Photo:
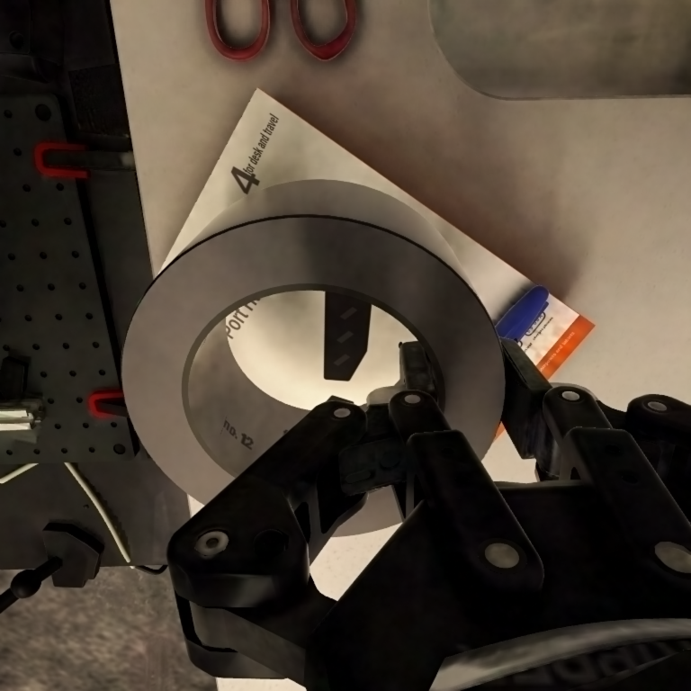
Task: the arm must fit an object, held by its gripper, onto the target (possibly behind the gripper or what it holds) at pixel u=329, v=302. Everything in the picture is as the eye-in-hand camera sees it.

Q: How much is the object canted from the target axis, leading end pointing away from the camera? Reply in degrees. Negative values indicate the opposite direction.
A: -7.9
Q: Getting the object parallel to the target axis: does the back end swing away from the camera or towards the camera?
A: towards
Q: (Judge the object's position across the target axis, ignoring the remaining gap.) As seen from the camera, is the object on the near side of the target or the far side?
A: near
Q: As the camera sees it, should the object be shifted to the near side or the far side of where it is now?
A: the far side
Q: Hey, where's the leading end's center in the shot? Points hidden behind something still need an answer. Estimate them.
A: (322, 332)
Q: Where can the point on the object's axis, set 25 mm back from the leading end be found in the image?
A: (318, 364)
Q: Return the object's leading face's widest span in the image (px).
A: 299
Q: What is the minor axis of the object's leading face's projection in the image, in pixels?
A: 267
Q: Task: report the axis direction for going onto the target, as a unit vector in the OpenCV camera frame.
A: [-0.01, -0.35, 0.94]
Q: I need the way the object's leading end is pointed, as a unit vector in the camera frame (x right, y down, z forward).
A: [0.02, -0.48, 0.88]
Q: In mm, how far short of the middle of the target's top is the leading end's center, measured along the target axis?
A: 49 mm
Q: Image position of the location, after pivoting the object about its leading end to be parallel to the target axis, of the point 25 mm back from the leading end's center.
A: (320, 355)
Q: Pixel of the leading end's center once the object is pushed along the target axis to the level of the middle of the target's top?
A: (326, 299)
